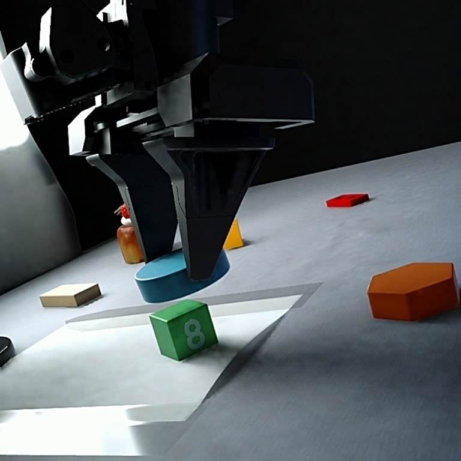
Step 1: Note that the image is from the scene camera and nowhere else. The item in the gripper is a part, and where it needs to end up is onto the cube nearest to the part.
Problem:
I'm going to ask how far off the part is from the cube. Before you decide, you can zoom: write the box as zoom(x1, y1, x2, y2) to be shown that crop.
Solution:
zoom(120, 200, 290, 370)
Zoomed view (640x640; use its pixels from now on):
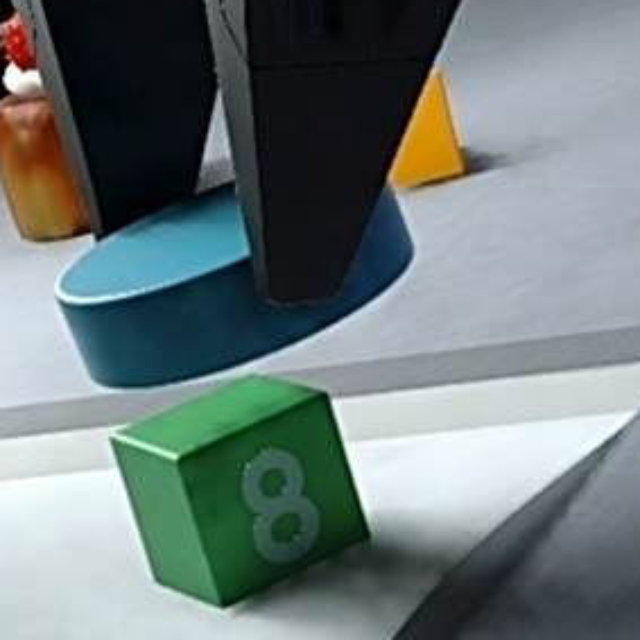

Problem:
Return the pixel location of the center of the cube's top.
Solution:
(216, 412)

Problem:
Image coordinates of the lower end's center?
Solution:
(252, 311)

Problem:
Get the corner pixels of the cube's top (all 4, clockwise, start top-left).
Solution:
(103, 434), (253, 369), (331, 389), (175, 459)

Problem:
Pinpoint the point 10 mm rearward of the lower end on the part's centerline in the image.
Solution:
(228, 250)

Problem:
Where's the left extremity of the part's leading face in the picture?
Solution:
(89, 376)

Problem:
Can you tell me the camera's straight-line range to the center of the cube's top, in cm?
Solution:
37.9 cm

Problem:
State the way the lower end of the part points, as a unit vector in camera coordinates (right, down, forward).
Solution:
[0.34, 0.92, 0.21]

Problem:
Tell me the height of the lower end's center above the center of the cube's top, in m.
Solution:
0.0166 m

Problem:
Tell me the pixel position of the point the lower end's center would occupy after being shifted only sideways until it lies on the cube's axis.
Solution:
(184, 311)

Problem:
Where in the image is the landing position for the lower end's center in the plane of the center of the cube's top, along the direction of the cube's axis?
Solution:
(284, 415)

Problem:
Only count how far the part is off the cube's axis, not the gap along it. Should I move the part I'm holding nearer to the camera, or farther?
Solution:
I should move it farther.

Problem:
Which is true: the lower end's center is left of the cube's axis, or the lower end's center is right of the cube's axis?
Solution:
right

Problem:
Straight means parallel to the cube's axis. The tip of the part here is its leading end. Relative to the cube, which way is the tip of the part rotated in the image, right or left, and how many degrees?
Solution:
Right, 4 degrees

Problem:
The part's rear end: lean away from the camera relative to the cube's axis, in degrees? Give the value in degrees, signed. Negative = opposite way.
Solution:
-2

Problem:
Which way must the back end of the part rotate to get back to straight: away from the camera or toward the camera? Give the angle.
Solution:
Away from the camera, 2°
